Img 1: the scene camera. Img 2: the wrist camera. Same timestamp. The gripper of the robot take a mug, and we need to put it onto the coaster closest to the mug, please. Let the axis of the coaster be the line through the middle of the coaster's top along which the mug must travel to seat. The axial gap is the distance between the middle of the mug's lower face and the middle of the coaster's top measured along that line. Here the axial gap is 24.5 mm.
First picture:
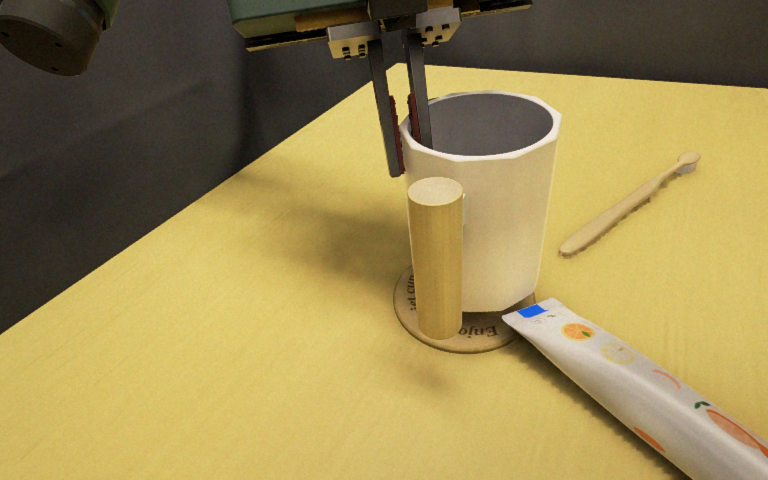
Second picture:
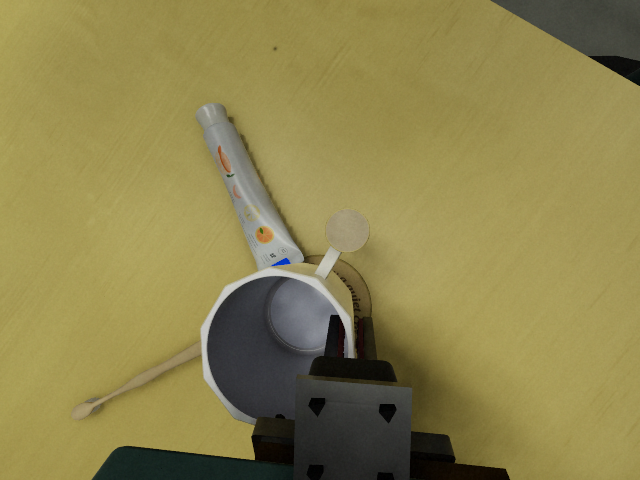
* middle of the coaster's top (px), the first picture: [462, 292]
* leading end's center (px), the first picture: [475, 266]
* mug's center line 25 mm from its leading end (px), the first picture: [475, 237]
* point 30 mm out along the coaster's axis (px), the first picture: [462, 261]
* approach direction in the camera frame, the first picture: [0.10, 0.78, 0.62]
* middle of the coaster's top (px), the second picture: [319, 306]
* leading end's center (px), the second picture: [306, 310]
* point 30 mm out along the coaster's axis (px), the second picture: [315, 312]
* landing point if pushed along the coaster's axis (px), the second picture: [310, 305]
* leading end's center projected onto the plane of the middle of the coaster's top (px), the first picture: [474, 291]

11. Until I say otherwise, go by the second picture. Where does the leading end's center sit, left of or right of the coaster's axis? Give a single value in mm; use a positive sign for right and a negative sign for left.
-8

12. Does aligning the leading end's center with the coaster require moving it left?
no

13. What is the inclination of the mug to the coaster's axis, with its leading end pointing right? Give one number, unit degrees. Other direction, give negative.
-1

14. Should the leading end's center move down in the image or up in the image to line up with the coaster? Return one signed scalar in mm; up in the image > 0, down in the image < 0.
-1

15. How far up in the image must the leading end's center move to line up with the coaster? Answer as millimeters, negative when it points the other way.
-1
